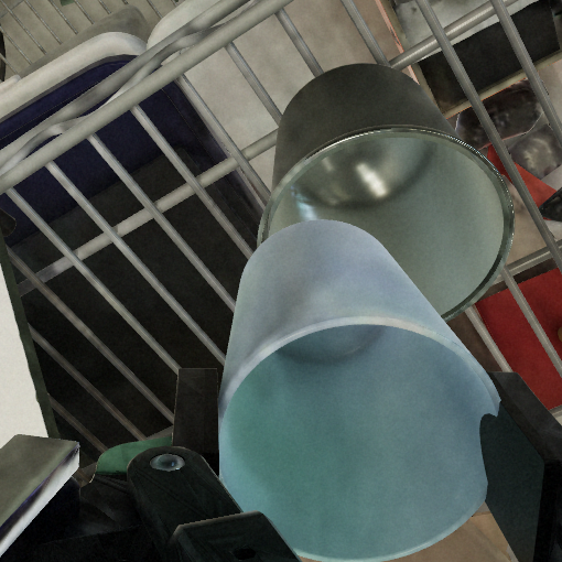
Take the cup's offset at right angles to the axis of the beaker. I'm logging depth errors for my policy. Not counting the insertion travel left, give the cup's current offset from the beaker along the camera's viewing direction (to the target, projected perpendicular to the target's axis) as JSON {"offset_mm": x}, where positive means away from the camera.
{"offset_mm": -18.5}

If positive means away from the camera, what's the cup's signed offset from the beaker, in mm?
-18.5 mm

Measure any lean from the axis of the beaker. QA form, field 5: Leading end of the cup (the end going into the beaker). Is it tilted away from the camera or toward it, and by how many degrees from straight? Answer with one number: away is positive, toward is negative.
12.6°

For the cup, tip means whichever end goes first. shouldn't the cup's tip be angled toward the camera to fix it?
yes

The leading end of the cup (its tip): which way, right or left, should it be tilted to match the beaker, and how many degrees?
Right, 3.5°

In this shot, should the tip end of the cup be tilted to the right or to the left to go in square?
It should be tilted to the right.

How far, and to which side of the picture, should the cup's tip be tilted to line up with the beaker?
3.5° to the right

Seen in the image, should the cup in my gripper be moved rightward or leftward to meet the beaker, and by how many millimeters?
Rightward, 19.8 mm

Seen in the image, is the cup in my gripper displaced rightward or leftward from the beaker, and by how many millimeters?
Leftward, 19.8 mm

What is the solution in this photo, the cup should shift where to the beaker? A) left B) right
B
